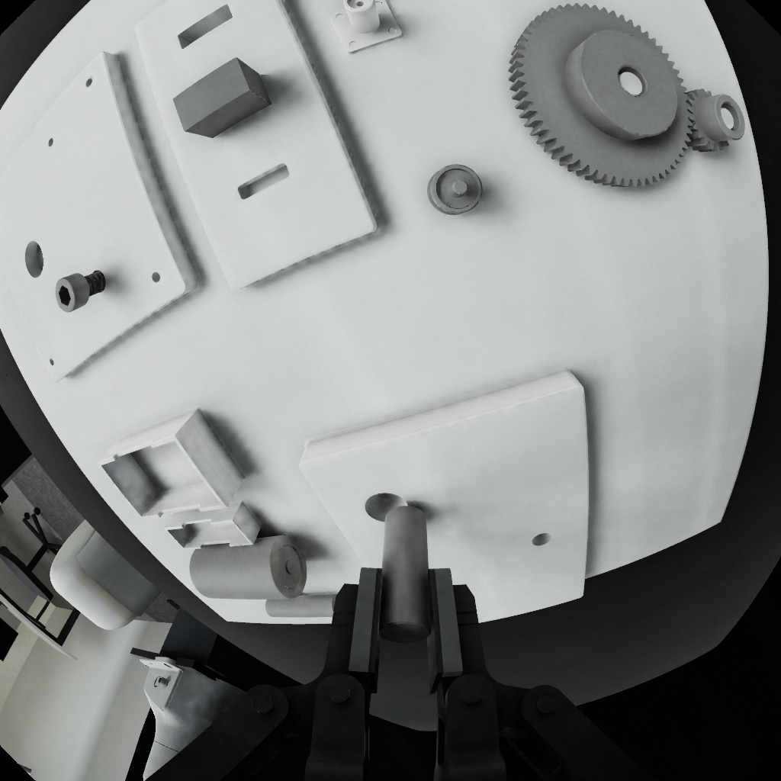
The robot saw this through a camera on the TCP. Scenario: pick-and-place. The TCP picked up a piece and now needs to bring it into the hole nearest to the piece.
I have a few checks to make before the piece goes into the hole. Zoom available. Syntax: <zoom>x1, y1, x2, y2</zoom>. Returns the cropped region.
<zoom>320, 450, 520, 650</zoom>
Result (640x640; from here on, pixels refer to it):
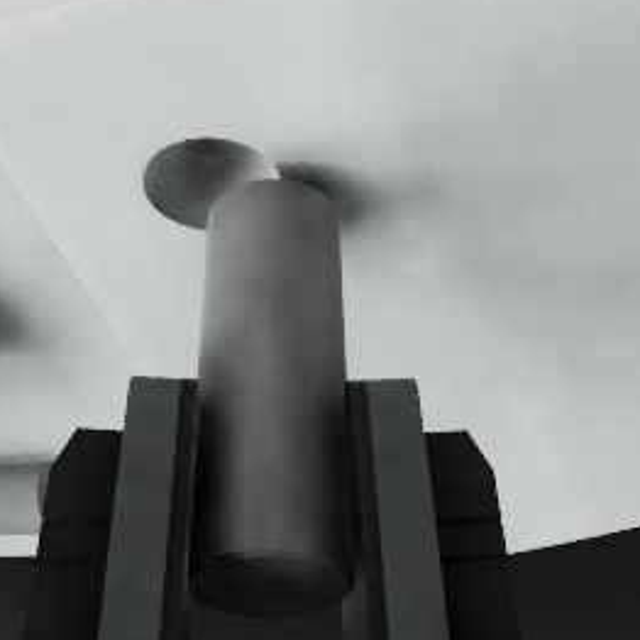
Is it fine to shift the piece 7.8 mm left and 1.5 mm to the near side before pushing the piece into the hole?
Yes. It's already straight, so go ahead.
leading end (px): [273, 221]
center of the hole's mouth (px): [211, 186]
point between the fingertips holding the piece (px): [270, 480]
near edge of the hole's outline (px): [213, 138]
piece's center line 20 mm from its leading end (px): [272, 352]
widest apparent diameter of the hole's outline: 137 px
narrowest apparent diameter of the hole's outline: 91 px
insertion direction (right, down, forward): [0.06, -0.47, 0.88]
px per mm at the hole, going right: 8.1
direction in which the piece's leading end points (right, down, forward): [0.04, -0.46, 0.89]
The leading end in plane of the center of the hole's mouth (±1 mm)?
no
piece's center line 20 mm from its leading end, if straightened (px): [268, 353]
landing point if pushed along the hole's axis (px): [274, 199]
